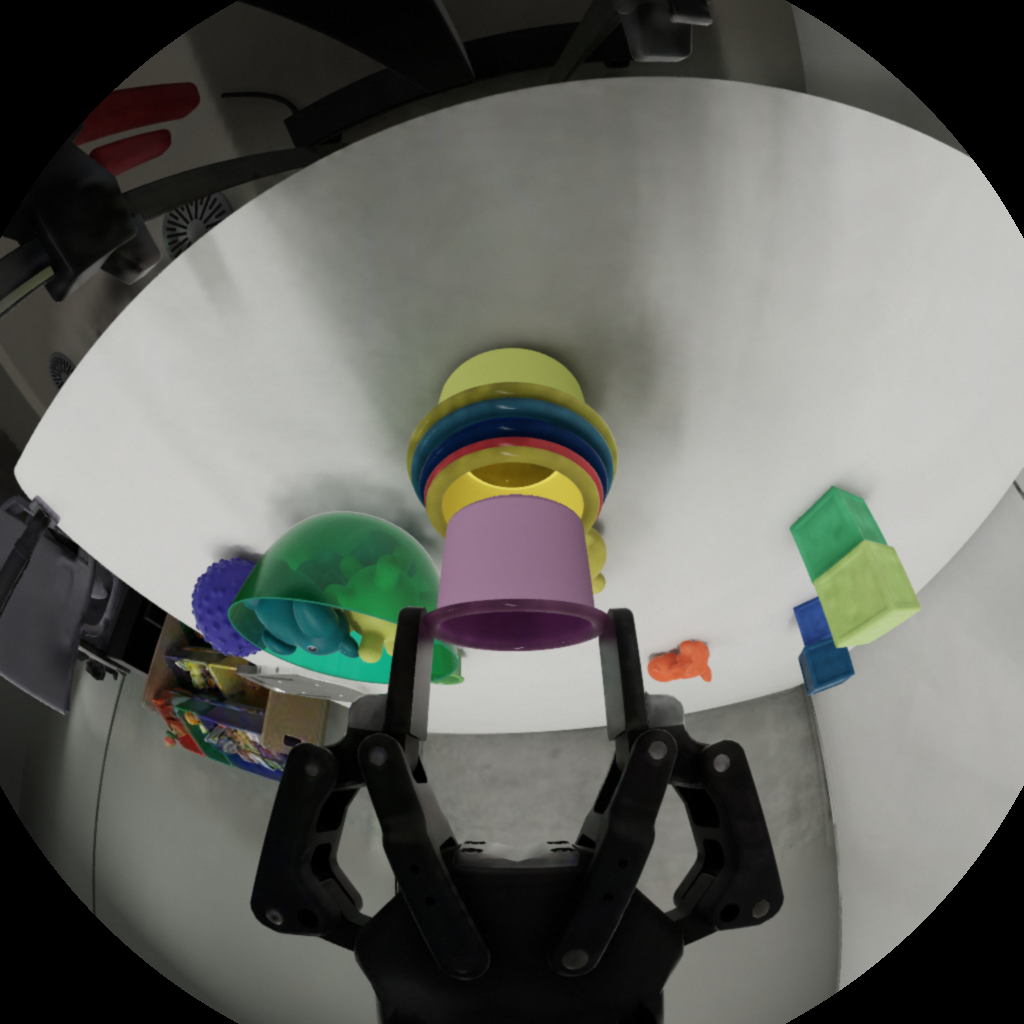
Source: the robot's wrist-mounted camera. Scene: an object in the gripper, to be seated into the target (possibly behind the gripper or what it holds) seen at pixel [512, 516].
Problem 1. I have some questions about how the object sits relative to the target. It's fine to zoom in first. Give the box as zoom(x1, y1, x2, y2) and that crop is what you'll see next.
zoom(380, 400, 680, 700)
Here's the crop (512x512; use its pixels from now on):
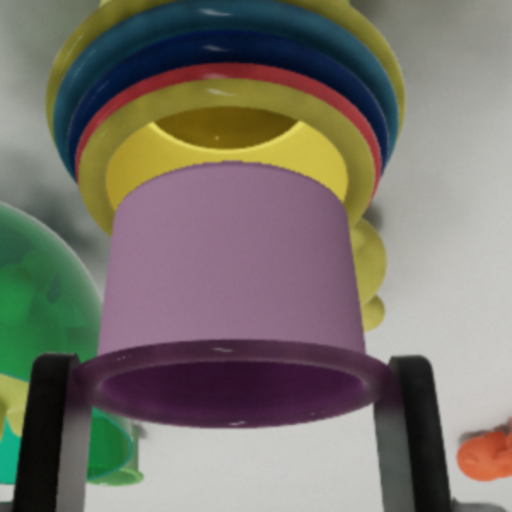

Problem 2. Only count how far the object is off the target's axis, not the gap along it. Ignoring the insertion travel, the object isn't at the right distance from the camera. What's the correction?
Move it farther from the camera.

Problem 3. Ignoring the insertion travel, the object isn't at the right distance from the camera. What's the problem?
It's too close to the camera.

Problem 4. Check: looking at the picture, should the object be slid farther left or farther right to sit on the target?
Farther left

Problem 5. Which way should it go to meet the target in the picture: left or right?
Left

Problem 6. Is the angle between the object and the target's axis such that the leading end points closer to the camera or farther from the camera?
closer

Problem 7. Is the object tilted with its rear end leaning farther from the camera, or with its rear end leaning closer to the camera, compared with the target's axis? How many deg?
8.1 degrees farther
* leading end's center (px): (230, 217)
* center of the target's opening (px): (226, 198)
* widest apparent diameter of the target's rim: 249 px
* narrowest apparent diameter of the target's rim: 157 px
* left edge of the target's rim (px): (102, 199)
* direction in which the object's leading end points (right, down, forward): [0.00, -0.86, 0.51]
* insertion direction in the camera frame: [0.00, -0.78, 0.63]
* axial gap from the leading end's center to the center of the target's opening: 9 mm
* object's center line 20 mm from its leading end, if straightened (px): (231, 301)
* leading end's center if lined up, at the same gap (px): (226, 229)
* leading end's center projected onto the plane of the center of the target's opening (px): (230, 185)
